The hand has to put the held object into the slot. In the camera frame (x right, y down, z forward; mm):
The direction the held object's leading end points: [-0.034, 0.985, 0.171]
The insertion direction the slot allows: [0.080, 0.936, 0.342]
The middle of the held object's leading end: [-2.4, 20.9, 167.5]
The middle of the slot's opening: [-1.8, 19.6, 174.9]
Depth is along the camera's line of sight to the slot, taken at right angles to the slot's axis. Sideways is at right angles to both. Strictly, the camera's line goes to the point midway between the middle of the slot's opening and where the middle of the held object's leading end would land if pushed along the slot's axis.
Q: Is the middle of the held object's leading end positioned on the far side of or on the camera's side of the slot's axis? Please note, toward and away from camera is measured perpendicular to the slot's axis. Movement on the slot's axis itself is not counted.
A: camera's side
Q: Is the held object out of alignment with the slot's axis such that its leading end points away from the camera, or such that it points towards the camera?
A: towards
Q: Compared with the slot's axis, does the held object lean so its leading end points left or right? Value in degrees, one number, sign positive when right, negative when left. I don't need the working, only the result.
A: -7.0
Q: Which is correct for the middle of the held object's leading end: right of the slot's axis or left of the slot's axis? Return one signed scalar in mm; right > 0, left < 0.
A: -0.9
